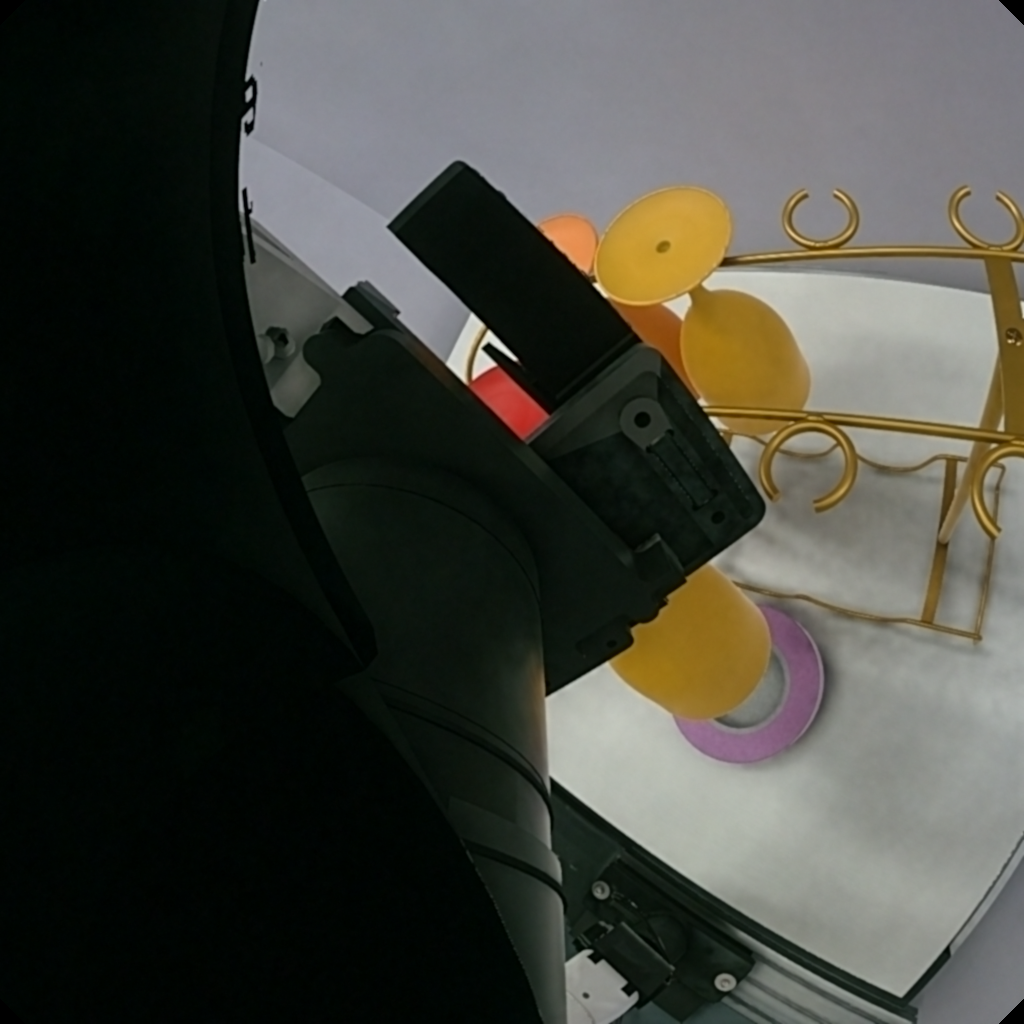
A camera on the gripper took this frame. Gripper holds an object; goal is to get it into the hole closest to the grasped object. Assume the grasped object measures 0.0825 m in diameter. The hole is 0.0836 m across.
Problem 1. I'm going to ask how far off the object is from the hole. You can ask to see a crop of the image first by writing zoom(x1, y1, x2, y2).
zoom(540, 530, 860, 850)
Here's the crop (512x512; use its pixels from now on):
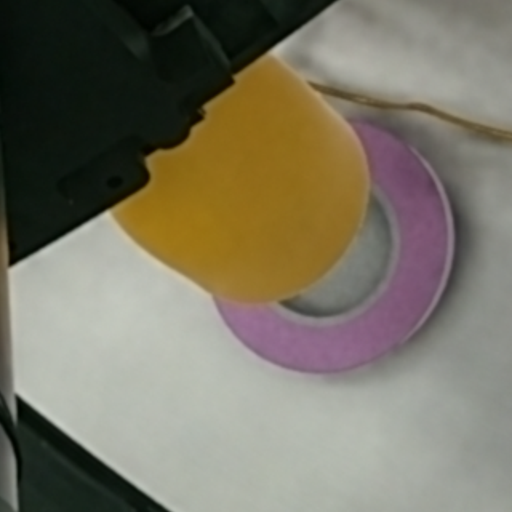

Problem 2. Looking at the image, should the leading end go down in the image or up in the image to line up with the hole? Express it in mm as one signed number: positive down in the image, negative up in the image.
15.2

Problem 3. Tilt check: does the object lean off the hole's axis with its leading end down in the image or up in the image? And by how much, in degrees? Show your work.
Leading end at (265, 198)
50 mm back along its center line: (206, 149)
If it were straight, that would be at (215, 189)
The difference has a component of 42.0 px up in the image
At about 3.03 px/mm, that's 42.0 / 3.03 = 13.9 mm
Its back end leans asin(13.9 / 50) = 16° that way, so its leading end points down in the image
=> 16 deg down

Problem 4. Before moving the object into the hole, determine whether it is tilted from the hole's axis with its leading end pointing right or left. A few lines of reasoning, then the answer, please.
Leading end at (265, 198)
50 mm back along its center line: (206, 149)
If it were straight, that would be at (215, 189)
The difference has a component of 8.8 px left
At about 2.83 px/mm, that's 8.8 / 2.83 = 3.1 mm
Its back end leans asin(3.1 / 50) = 4° that way, so its leading end points right
=> Right

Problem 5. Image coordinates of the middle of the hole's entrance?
(321, 245)

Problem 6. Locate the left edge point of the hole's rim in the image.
(254, 254)

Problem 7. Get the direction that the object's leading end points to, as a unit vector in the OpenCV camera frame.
[0.68, 0.53, 0.51]

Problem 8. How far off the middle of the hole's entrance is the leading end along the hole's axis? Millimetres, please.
Hard to tell when looking along the axis: roughly 146 to 194 mm. A look from the side would settle it.

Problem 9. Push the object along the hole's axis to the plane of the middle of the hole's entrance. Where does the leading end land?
(358, 213)

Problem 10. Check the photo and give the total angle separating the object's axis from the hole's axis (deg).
17
